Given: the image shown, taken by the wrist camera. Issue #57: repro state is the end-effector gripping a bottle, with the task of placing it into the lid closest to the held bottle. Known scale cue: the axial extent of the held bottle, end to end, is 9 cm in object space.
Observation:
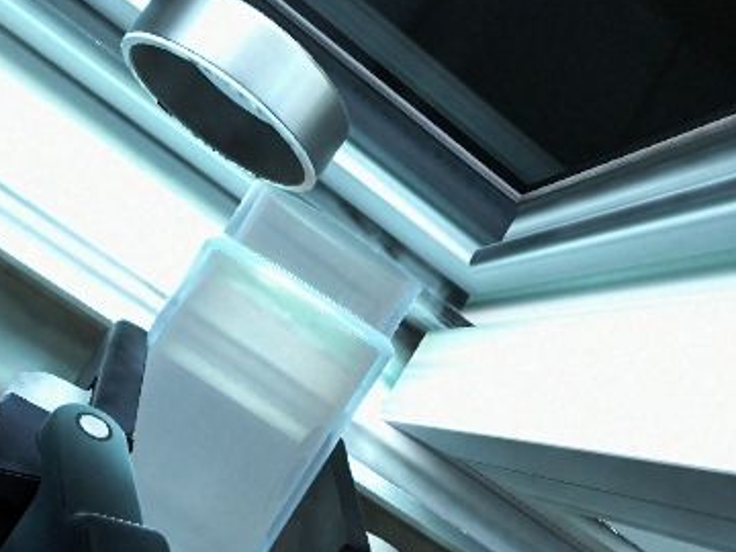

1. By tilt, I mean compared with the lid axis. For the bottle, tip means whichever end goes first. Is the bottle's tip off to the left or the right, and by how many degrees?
The left, 2.9°
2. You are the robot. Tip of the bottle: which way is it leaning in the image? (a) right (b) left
b
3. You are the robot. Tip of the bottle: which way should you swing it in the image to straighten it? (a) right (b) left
a
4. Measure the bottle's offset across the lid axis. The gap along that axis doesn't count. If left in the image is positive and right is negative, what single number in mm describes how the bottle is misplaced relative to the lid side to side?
-31.4 mm
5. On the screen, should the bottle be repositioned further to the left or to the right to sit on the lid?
It should be repositioned further to the left.
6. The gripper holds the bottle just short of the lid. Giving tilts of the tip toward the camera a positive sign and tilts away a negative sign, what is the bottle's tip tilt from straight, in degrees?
+8.5°
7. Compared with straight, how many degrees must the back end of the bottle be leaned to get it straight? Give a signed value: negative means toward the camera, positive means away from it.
-8.5°
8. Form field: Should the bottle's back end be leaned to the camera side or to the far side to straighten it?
The back end should be leaned 8.5° to the camera side.
